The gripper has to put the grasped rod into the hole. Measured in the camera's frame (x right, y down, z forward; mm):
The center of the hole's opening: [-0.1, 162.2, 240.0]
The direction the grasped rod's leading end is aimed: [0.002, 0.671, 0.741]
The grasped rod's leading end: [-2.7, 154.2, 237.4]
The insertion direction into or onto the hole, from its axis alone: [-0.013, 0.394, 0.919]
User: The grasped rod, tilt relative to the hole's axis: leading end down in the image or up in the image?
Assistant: down
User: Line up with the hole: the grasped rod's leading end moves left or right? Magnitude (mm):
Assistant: 3 mm right
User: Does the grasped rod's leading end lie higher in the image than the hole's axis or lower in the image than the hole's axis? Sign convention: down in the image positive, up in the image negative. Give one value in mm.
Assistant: -6
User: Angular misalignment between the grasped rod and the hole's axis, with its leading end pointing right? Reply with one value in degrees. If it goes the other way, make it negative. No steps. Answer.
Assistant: 0.8
